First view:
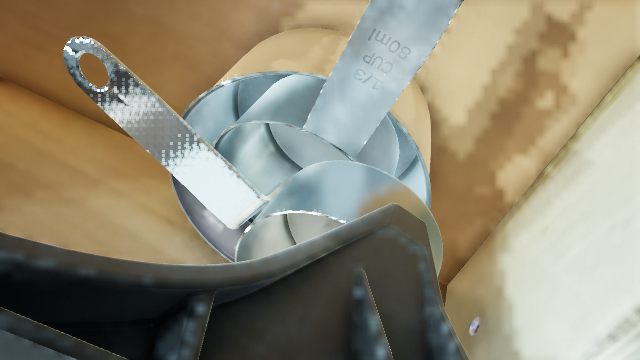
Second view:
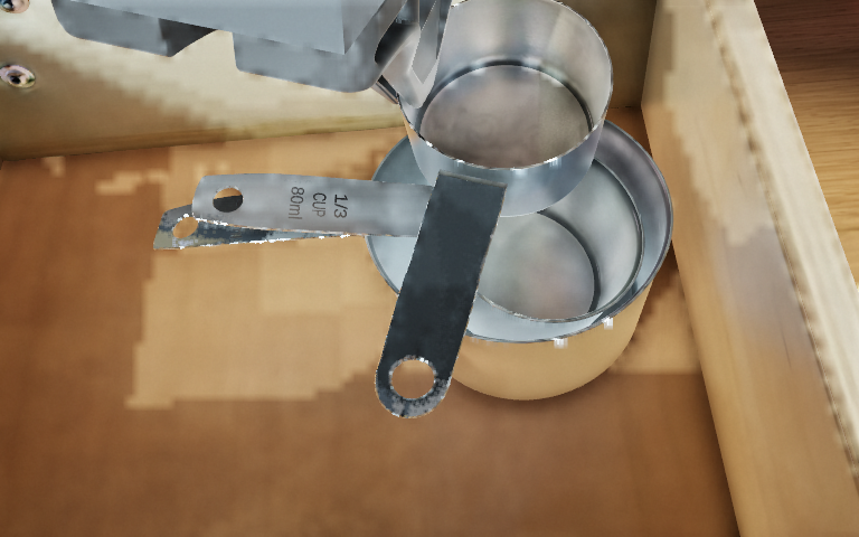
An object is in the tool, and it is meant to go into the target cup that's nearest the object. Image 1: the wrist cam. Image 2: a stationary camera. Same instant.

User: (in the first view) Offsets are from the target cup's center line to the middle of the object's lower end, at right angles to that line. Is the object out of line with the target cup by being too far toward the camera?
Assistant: No

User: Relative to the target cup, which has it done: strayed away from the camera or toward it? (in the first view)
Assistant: away

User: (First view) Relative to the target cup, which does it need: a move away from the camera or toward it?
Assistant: toward

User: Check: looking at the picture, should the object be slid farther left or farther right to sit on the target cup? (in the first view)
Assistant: Farther left

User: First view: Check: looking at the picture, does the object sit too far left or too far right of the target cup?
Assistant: Too far right

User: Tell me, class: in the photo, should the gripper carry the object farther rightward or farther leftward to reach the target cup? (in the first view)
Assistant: It should carry it farther leftward.

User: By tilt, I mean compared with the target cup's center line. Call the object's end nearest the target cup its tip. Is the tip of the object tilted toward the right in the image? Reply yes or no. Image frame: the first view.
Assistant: yes

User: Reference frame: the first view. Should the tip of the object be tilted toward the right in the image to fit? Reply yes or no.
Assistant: no

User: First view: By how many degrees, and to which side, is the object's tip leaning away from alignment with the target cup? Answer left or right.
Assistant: 8 degrees, right
